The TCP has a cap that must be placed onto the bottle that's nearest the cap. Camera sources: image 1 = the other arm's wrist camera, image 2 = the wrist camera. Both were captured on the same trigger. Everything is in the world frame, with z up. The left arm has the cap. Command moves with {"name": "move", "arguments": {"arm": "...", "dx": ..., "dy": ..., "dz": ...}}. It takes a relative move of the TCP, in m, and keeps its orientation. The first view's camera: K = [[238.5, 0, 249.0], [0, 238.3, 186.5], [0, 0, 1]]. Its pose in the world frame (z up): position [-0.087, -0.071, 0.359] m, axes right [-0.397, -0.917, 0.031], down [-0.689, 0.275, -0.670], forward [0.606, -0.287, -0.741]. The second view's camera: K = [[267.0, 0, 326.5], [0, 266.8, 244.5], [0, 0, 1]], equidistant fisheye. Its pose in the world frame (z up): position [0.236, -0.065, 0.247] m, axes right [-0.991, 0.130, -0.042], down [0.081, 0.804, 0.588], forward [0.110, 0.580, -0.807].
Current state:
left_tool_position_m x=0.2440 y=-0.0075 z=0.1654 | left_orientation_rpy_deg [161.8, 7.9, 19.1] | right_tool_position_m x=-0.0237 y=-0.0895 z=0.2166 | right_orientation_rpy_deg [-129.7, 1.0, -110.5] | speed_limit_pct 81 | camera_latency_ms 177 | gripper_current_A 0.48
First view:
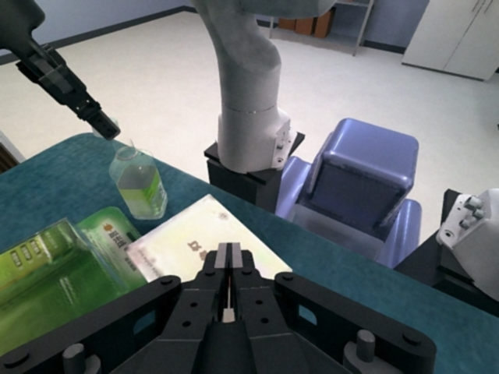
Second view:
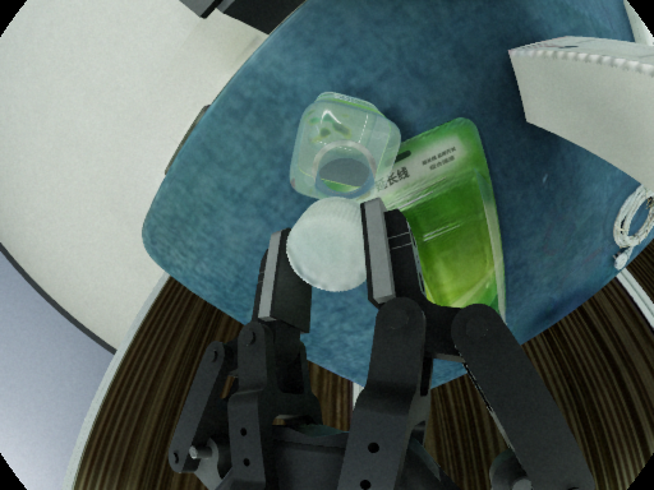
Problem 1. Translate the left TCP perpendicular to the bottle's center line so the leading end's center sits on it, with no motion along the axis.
{"name": "move", "arguments": {"arm": "left", "dx": -0.0042, "dy": -0.0129, "dz": 0.0000}}
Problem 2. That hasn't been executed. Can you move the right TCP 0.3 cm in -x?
{"name": "move", "arguments": {"arm": "right", "dx": -0.0030, "dy": 0.0000, "dz": 0.0000}}
